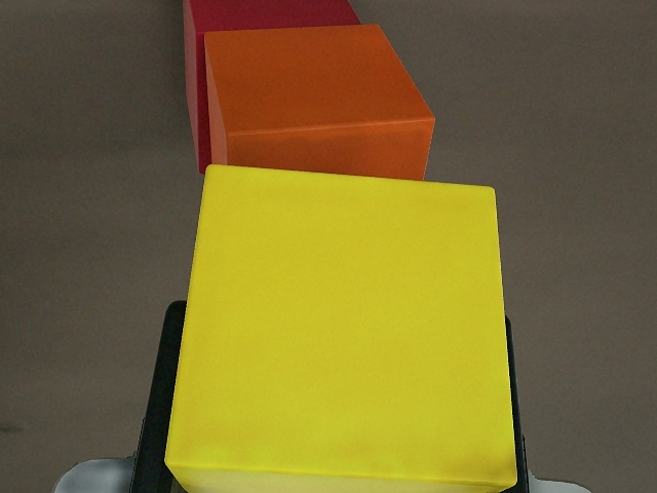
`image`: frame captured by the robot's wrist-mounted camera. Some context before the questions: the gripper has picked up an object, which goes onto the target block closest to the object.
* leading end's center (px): (338, 239)
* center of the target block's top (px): (328, 208)
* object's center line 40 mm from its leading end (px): (330, 446)
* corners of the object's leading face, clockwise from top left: (206, 160), (496, 184), (433, 295), (221, 280)
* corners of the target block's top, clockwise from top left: (225, 133), (438, 117), (408, 267), (232, 288)
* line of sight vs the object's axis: 62 degrees
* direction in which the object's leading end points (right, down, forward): [0.04, -0.89, 0.45]
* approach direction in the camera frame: [-0.22, -0.68, 0.70]
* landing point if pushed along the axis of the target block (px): (306, 146)

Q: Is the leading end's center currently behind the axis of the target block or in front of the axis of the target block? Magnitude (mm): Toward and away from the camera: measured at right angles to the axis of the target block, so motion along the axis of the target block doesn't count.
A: in front, 20.5 mm

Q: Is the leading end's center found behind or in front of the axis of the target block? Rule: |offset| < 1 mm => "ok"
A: in front

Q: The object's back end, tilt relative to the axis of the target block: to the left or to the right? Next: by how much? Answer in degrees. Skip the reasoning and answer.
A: left, 19 degrees

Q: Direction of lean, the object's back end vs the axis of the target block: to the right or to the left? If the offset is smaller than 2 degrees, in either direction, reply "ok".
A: left

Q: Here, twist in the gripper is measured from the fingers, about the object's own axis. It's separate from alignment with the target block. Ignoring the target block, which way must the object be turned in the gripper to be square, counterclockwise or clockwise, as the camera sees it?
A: It must be turned counterclockwise in the gripper.

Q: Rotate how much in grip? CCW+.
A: +6°

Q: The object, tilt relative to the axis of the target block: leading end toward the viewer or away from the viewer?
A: toward

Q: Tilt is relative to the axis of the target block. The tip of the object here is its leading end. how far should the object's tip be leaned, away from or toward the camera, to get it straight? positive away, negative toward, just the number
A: +15°
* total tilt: 24 degrees
